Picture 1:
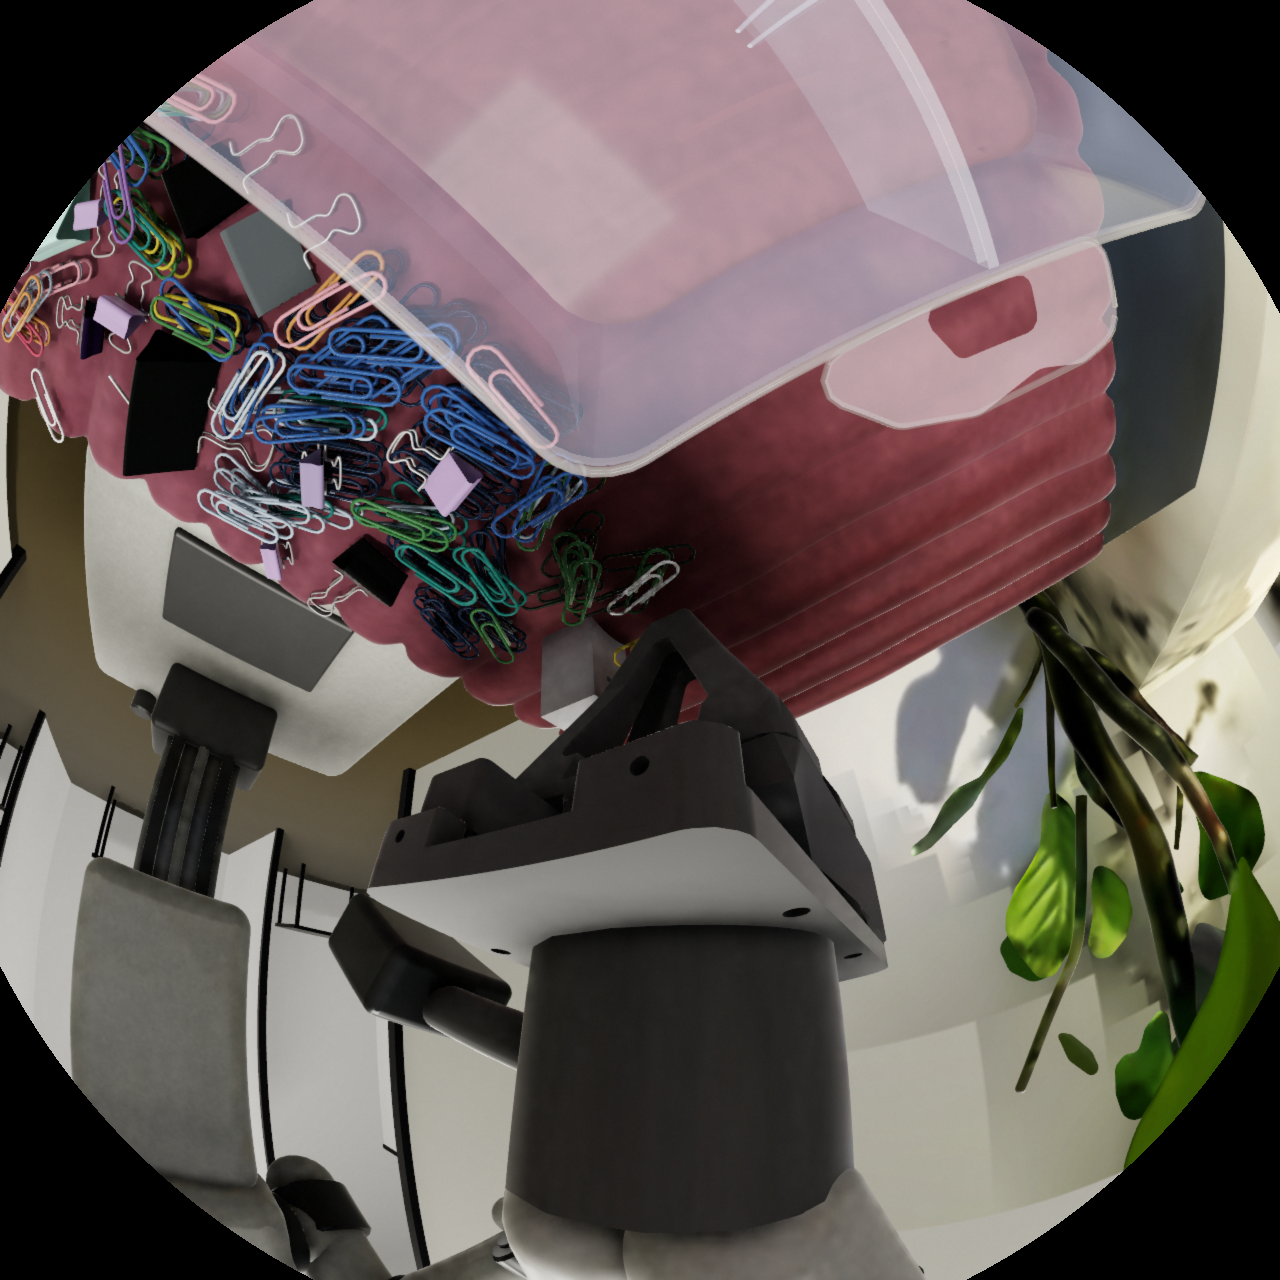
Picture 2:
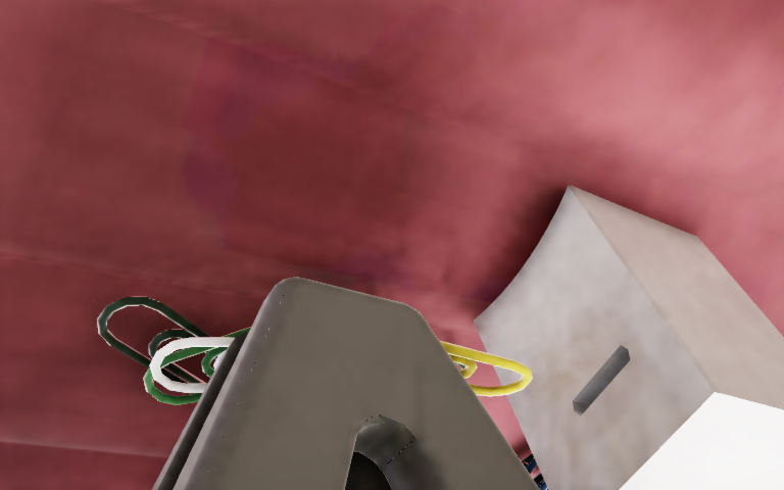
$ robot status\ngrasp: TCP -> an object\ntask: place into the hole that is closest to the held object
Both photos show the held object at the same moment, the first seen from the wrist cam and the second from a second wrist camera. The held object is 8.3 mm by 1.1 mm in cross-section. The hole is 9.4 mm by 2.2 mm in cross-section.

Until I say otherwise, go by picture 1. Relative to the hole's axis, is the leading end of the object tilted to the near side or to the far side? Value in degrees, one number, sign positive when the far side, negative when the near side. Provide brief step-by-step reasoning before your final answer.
Leading end at (614, 662)
10 mm back along its center line: (639, 650)
If it were straight, that would be at (640, 651)
The difference has a component of 0.1 px to the far side
At about 1.13 px/mm, that's 0.1 / 1.13 = 0.1 mm
Its tail end leans asin(0.1 / 10) = 1° that way, so its leading end points to the near side
Answer: -1

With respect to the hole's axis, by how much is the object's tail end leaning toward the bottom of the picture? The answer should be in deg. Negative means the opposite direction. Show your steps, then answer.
Leading end at (614, 662)
10 mm back along its center line: (639, 650)
If it were straight, that would be at (640, 651)
The difference has a component of 0.9 px toward the top of the picture
At about 3.07 px/mm, that's 0.9 / 3.07 = 0.3 mm
Its tail end leans asin(0.3 / 10) = 2° that way, so its leading end points toward the bottom of the picture
Answer: -2

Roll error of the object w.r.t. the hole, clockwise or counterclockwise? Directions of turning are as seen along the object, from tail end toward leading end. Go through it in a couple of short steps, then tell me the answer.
Across its leading end, its midline runs from (609, 656) to (619, 669)
Matched to the hole, that would run from (609, 658) to (619, 666)
So it's rolled about 23° clockwise
Answer: clockwise

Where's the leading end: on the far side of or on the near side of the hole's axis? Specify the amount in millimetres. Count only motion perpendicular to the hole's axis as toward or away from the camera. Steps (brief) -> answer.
Picture 1: leading end at (614, 662), hole at (614, 684)
Picture 2: leading end at (524, 385), hole at (600, 381)
Let g be the gap along the axis, d the offset away from picture 1's camera, and s the offset downward in picture 1
s ≈ -6.6 mm
In picture 1 it looks 2.8 mm out along the axis: 0.9 g + 0.43 d + 0.01 s = 2.8
In picture 2 it looks 2.4 mm across the axis (down is positive): -1.0 d - 0.03 s = 2.4
Solving: g = 4.2 mm, d = -2.2 mm
Answer: 2.2 mm to the near side
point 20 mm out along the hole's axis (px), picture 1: (665, 662)
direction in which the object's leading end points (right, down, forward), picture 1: [-0.84, 0.41, 0.35]
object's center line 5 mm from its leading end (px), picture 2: (486, 376)
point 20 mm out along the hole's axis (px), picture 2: (440, 341)
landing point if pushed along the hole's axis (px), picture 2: (554, 392)
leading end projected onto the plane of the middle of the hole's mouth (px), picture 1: (604, 667)

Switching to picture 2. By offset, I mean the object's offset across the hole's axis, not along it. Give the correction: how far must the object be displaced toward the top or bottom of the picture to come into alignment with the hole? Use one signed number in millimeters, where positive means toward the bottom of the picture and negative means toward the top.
-2.3 mm

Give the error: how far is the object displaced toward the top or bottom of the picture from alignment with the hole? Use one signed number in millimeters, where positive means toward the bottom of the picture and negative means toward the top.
+2.3 mm
